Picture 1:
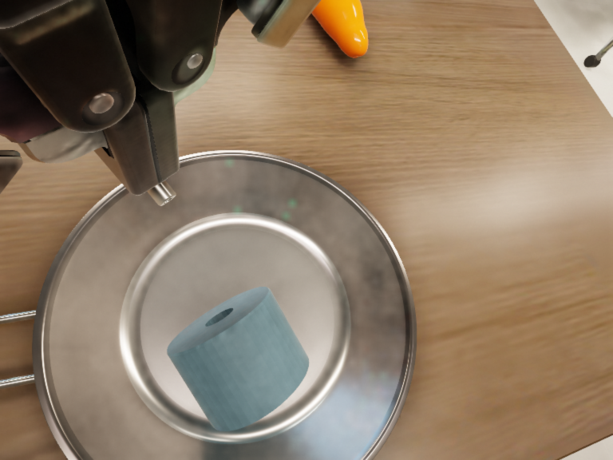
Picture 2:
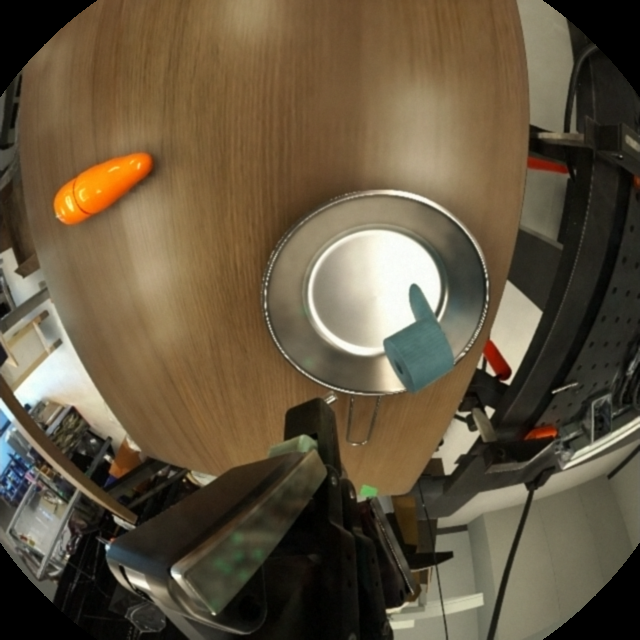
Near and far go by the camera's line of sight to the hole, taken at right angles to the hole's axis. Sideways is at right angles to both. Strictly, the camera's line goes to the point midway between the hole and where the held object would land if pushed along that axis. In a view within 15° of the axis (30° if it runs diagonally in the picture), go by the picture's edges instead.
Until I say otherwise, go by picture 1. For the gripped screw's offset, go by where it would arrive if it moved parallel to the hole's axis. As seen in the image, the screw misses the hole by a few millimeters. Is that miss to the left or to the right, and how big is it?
To the right, 4.0 mm
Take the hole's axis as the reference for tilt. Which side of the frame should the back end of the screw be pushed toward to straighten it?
Right
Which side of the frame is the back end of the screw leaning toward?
Left
